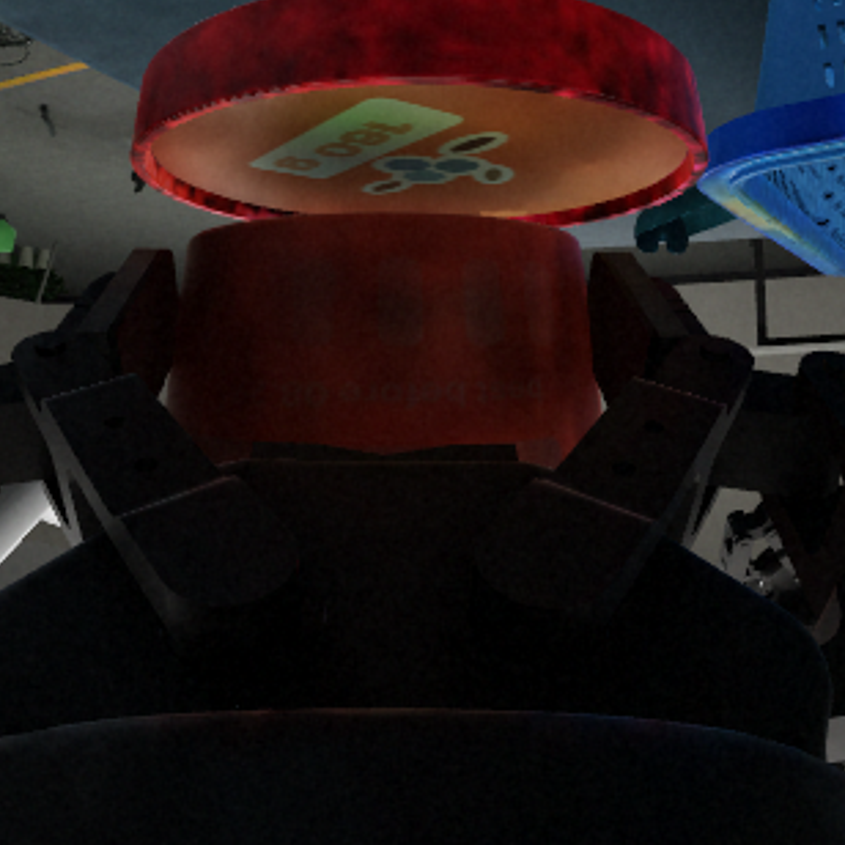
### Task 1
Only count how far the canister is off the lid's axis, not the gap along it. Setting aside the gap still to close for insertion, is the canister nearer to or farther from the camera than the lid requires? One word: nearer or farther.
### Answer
farther
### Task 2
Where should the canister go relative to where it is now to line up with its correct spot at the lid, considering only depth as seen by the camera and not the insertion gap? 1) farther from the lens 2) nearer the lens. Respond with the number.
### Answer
2
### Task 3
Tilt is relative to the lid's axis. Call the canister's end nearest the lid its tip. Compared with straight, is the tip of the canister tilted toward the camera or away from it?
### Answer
The tip is tilted 1.8° toward the camera.
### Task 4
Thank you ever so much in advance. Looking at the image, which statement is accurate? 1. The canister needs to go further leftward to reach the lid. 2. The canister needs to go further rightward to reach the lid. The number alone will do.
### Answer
2
